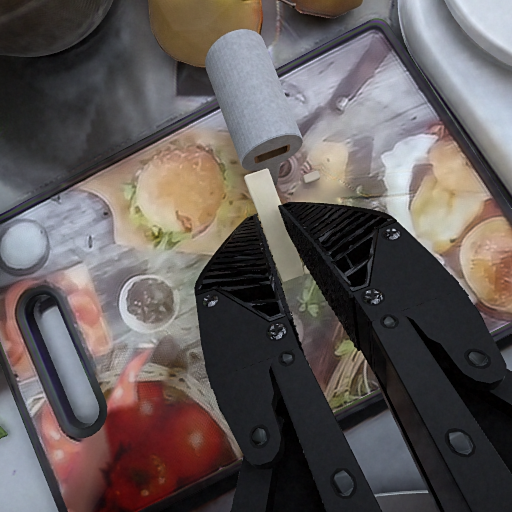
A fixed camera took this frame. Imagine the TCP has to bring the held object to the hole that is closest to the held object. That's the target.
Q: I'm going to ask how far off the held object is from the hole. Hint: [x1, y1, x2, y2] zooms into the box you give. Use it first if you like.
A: [200, 110, 350, 260]
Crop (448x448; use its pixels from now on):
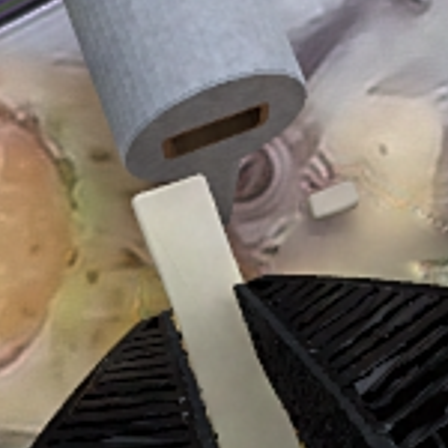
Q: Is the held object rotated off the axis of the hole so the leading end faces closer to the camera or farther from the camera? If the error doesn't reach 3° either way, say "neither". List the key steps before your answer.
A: If it were straight, the held object would be seen about 69° from end-on
It's seen about 86° from end-on
Its back end leans 86 - 69 = 17° farther from the camera, so its leading end points closer to the camera
Answer: closer
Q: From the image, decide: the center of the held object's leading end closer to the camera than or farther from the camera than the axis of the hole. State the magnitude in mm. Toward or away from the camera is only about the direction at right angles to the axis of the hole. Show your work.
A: Leading end at (165, 184), hole at (215, 132)
Gap along the axis ≈ 6.1 mm
Pushed straight in, it lands at (152, 147)
Its miss has a component of 10.2 px closer to the camera
Scale that way ≈ 2.72 px/mm
Offset = 10.2 / 2.72 = 3.7 mm
Answer: 3.7 mm closer
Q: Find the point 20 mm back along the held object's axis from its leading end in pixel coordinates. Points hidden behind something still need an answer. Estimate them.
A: (210, 311)
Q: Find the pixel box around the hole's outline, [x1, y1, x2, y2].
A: [169, 104, 261, 158]
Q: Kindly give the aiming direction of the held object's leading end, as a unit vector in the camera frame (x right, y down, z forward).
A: [-0.34, -0.92, -0.18]
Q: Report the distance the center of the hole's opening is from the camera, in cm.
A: 14.6 cm
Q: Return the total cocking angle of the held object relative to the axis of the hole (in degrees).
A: 17
